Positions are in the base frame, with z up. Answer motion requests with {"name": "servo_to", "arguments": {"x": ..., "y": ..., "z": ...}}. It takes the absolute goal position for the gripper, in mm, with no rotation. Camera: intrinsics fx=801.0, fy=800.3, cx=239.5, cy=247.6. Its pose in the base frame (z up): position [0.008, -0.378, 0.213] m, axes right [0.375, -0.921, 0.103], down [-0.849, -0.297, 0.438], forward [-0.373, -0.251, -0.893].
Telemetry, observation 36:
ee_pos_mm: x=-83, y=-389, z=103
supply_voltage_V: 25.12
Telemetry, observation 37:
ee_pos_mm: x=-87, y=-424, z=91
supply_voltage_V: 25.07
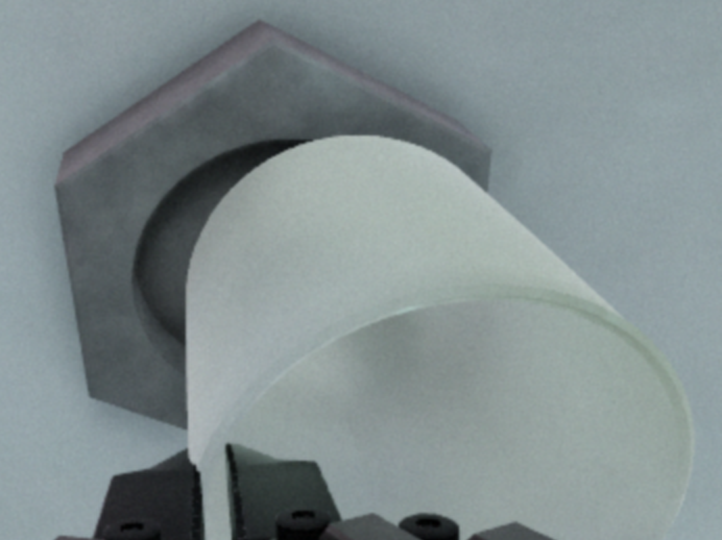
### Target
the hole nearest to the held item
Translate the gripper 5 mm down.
{"name": "servo_to", "arguments": {"x": -87, "y": -424, "z": 86}}
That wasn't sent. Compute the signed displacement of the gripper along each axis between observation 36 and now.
x=-4, y=-35, z=-12
